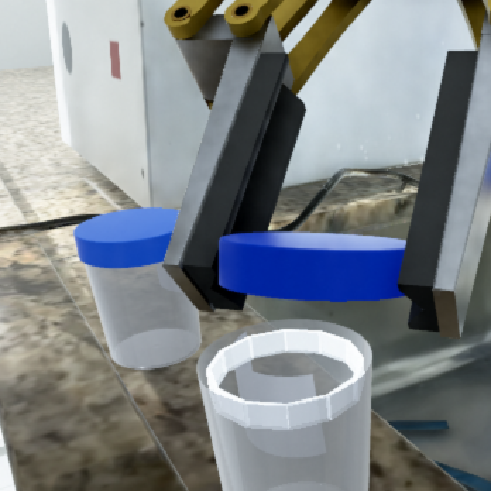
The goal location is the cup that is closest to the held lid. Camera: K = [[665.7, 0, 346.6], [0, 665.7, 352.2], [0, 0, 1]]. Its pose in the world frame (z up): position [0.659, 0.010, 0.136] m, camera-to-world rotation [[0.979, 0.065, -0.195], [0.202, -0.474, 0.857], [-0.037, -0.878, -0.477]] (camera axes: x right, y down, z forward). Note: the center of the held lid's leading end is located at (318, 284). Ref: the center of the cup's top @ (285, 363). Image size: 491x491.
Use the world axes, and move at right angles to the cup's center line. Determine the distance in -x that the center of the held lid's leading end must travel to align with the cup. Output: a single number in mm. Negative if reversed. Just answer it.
9.8
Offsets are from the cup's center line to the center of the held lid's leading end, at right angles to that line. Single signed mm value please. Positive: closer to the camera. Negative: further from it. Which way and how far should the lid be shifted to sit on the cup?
-2.9
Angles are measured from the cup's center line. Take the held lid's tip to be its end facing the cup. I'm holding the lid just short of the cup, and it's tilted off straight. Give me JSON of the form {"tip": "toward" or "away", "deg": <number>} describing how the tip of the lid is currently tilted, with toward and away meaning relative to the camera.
{"tip": "toward", "deg": 14}
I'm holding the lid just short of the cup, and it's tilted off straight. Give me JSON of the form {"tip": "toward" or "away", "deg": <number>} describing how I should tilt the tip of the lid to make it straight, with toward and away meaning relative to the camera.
{"tip": "away", "deg": 14}
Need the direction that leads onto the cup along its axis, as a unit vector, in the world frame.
[0.00, 0.00, -1.00]
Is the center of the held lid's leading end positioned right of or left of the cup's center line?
Right
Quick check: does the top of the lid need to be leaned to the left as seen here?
Yes.
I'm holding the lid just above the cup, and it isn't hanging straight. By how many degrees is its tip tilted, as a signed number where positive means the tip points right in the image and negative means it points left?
-6°
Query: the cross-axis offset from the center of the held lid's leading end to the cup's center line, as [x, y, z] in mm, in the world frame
[-9.8, 0.0, 0.0]
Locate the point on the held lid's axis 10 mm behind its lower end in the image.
(319, 240)
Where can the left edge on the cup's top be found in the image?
(206, 369)
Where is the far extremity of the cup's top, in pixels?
(284, 328)
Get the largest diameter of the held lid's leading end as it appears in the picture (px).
198
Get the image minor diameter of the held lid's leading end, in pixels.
29
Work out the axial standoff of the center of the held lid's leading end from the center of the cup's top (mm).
22.0
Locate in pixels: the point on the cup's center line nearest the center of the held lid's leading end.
(278, 282)
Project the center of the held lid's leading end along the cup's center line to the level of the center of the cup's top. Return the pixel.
(323, 366)
